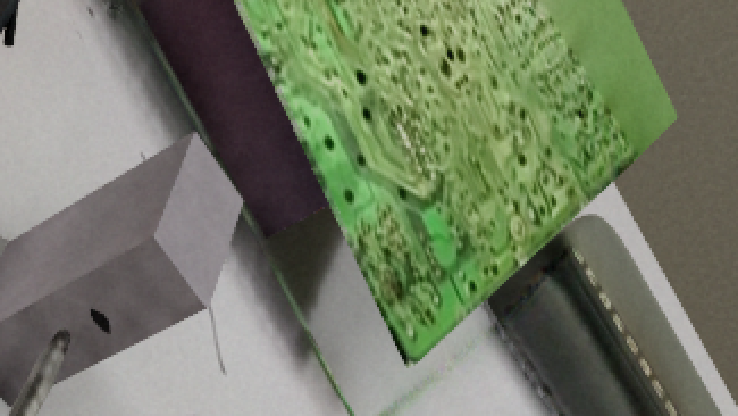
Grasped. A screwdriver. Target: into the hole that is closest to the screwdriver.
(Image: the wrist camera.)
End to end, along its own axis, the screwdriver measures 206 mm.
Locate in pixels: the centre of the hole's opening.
(101, 320)

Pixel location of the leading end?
(66, 331)

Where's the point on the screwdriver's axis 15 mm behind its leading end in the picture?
(42, 378)

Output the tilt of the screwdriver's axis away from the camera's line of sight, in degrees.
39.8

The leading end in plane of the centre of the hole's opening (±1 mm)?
No

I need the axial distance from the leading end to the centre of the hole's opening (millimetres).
4.9

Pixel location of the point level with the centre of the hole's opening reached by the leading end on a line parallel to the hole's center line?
(72, 317)

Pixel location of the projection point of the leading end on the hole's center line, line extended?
(95, 335)

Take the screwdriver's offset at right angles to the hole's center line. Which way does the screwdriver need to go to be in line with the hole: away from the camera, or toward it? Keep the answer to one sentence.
It needs to go toward the camera.

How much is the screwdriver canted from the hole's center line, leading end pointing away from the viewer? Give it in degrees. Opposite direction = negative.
-2.5

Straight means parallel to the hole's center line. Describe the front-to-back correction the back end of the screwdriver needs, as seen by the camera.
Leaning toward the camera

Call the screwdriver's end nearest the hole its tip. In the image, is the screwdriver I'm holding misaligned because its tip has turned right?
Yes

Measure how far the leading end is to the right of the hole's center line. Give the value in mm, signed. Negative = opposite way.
-5.5
